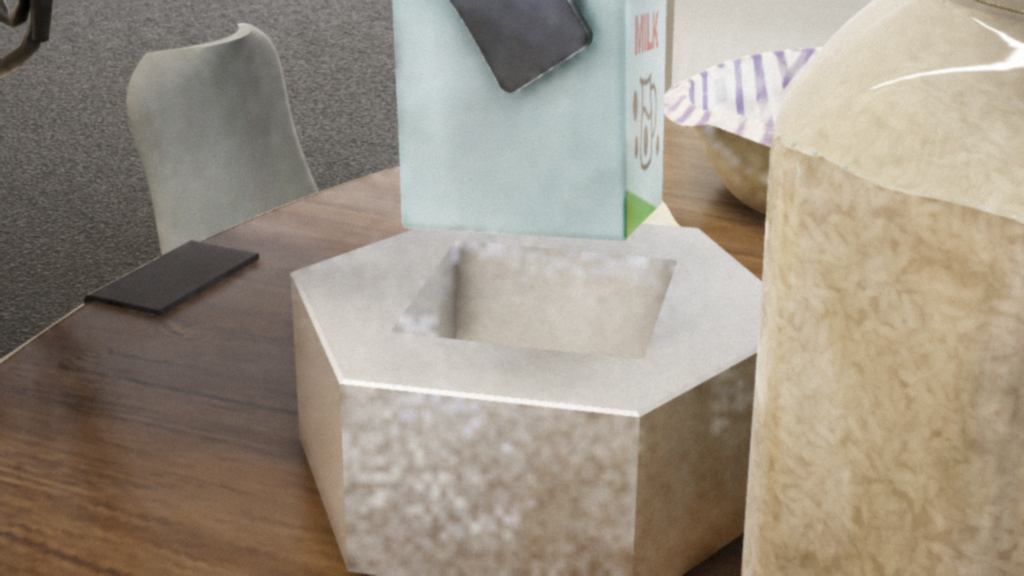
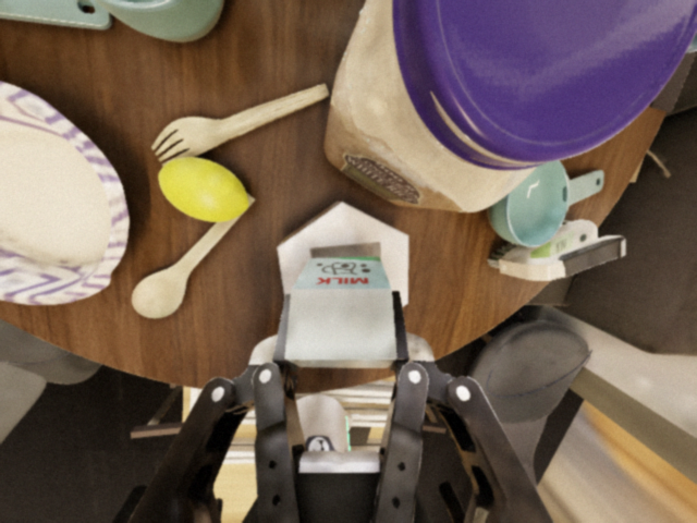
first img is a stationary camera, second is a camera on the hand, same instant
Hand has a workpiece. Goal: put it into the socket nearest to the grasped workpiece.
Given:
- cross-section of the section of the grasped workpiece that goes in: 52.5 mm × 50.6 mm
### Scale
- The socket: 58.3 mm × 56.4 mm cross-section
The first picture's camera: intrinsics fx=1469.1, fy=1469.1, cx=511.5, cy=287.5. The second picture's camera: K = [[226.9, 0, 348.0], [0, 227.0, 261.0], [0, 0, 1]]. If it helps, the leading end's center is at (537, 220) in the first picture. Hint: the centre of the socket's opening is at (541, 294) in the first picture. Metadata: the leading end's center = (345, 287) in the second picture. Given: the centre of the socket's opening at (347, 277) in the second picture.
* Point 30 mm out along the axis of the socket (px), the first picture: (543, 171)
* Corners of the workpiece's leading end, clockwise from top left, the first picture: (398, 236), (464, 198), (663, 205), (626, 245)
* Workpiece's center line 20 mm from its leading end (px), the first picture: (537, 133)
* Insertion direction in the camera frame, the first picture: [-0.01, 0.92, 0.39]
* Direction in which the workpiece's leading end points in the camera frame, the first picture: [0.01, 0.98, 0.22]
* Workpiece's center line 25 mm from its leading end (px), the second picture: (344, 304)
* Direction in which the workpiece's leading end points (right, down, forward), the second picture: [0.03, -0.33, 0.94]
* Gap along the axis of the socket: 16.8 mm
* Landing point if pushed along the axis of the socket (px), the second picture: (343, 280)
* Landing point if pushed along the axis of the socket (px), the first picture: (536, 286)

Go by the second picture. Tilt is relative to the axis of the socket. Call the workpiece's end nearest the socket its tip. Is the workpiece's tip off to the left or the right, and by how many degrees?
The right, 10°

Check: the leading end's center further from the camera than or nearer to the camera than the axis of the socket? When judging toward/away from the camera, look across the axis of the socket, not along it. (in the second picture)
Further

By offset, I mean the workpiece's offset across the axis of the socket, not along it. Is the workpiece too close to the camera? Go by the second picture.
No.

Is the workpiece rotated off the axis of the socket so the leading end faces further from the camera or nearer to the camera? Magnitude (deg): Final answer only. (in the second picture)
0°

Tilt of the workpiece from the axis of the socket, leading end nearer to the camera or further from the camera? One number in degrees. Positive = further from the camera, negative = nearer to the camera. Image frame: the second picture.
0

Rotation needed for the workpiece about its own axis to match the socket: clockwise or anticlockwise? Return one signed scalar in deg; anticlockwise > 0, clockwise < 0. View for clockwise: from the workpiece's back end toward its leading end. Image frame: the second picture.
1

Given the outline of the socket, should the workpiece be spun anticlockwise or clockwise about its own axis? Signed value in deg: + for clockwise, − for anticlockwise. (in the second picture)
-1
